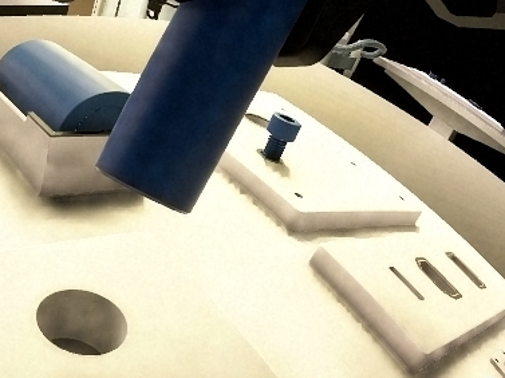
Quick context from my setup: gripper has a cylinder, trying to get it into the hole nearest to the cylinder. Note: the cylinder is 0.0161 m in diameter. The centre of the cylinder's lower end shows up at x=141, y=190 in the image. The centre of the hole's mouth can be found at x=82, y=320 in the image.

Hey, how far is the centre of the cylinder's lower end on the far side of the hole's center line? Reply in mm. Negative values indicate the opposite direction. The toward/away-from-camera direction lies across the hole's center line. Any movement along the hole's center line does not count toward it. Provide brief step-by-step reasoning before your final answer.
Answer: Lower end at x=141, y=190, hole at x=82, y=320
Gap along the axis ≈ 27.0 mm
Pushed straight in, it lands at x=102, y=317
Its miss has a component of 8.4 px to the far side
Scale that way ≈ 3.67 px/mm
Offset = 8.4 / 3.67 = 2.3 mm
Answer: 2.3
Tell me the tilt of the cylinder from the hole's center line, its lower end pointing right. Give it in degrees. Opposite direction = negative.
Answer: -10
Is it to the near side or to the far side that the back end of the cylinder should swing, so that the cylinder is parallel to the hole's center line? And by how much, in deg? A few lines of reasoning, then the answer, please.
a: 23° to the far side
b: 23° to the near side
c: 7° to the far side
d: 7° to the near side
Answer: If it were straight, the cylinder would be seen about 63° from end-on
It's seen about 86° from end-on
Its back end leans 86 - 63 = 23° to the far side, so its lower end points to the near side
Answer: b
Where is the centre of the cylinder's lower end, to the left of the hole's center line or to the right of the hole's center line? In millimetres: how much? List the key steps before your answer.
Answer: Lower end at x=141, y=190, hole at x=82, y=320
Gap along the axis ≈ 27.0 mm
Pushed straight in, it lands at x=102, y=317
Its miss has a component of 18.1 px right
Scale that way ≈ 5.47 px/mm
Offset = 18.1 / 5.47 = 3.3 mm
Answer: right, 3.3 mm
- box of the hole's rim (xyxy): [36, 289, 127, 354]
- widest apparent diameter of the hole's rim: 93 px
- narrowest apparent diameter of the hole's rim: 63 px
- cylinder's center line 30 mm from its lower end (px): x=232, y=23
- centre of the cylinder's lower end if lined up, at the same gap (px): x=118, y=191
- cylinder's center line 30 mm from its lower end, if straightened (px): x=202, y=1
